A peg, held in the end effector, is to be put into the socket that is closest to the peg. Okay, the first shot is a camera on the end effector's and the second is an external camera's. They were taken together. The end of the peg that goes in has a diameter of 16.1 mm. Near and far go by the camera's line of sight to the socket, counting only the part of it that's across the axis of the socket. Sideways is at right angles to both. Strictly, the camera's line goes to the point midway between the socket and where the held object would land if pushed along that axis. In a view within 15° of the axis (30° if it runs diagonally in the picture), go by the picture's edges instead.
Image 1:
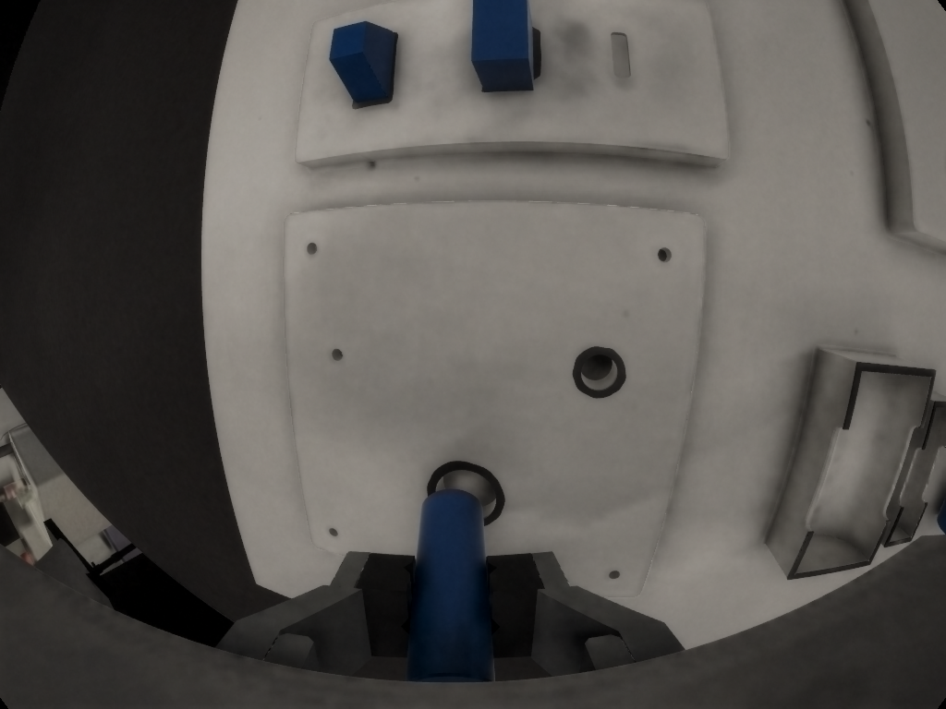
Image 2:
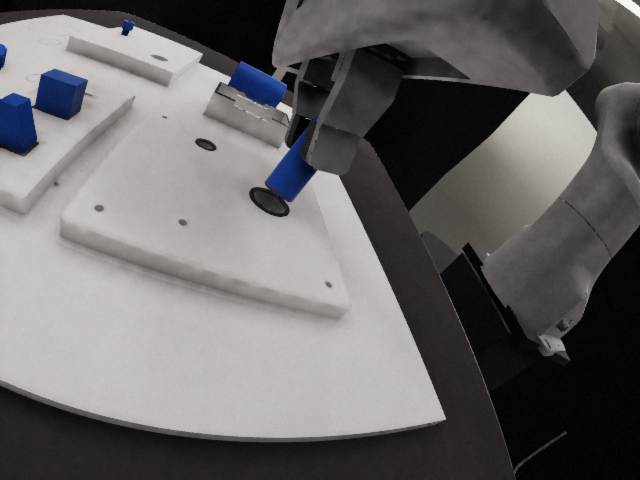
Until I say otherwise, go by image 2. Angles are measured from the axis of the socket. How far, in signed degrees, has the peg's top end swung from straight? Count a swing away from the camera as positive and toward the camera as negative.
+16.7°

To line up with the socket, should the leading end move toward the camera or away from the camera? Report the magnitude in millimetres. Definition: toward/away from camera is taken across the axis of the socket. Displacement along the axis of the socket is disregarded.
Away, 1.8 mm
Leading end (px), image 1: (452, 510)
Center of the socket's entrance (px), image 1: (465, 497)
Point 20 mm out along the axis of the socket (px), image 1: (446, 539)
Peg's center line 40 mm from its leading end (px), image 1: (451, 645)
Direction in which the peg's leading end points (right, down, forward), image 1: [-0.03, -0.37, 0.93]
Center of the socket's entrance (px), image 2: (269, 201)
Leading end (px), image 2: (277, 192)
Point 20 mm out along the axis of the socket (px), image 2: (290, 168)
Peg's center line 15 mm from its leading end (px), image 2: (297, 167)
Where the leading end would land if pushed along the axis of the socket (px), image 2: (270, 203)
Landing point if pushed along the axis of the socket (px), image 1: (458, 497)

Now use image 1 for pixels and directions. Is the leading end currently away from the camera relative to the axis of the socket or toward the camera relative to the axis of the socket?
Away

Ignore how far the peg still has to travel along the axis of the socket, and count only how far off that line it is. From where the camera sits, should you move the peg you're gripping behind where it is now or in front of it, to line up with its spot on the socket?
In front
